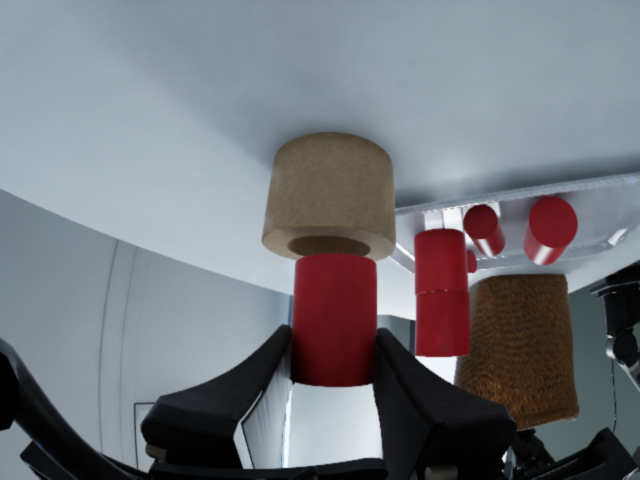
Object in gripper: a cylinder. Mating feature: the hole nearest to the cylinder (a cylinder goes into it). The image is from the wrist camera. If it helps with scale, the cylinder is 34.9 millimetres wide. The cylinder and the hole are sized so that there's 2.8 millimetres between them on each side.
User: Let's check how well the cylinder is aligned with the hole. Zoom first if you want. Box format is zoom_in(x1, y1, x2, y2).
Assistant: zoom_in(260, 150, 520, 410)
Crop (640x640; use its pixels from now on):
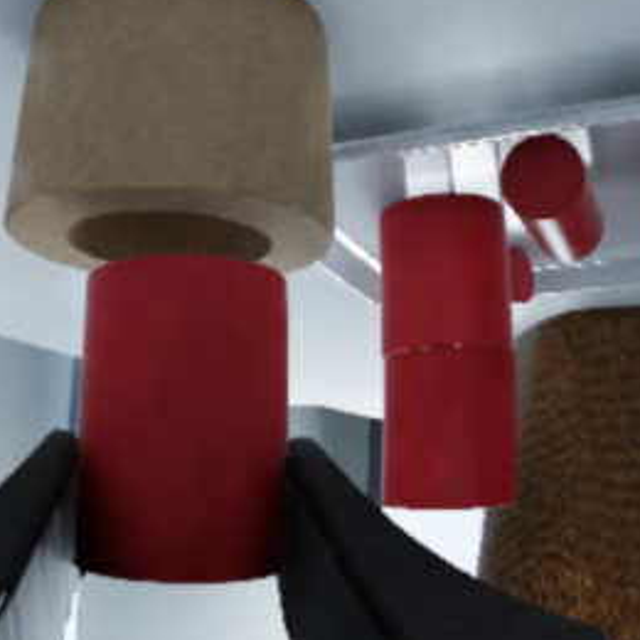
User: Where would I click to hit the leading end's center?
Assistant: [186, 282]
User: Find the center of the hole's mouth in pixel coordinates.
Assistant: [168, 244]
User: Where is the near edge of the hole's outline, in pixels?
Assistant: [169, 211]
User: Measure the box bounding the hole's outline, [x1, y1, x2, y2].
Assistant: [65, 210, 272, 270]
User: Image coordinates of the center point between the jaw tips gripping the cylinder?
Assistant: [181, 483]
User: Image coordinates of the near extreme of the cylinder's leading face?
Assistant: [189, 253]
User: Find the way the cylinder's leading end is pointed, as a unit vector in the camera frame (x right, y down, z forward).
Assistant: [0.03, -0.94, 0.33]
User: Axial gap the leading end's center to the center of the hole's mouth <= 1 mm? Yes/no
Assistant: No
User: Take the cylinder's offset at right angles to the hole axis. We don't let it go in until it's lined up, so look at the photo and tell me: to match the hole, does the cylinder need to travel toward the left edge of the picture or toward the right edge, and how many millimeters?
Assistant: Toward the left edge, 4 mm
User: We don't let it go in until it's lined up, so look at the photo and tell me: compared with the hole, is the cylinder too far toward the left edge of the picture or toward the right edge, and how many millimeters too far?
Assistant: Toward the right edge, 4 mm
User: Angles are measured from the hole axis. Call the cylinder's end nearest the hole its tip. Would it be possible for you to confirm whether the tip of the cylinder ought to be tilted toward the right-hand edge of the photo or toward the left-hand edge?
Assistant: It ought to be tilted toward the right-hand edge.
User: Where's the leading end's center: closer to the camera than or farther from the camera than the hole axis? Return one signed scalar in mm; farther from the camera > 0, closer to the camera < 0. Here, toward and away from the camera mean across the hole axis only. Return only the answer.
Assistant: -13
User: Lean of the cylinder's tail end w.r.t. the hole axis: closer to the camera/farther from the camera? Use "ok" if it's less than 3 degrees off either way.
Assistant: ok
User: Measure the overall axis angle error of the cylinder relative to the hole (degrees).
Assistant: 2 degrees
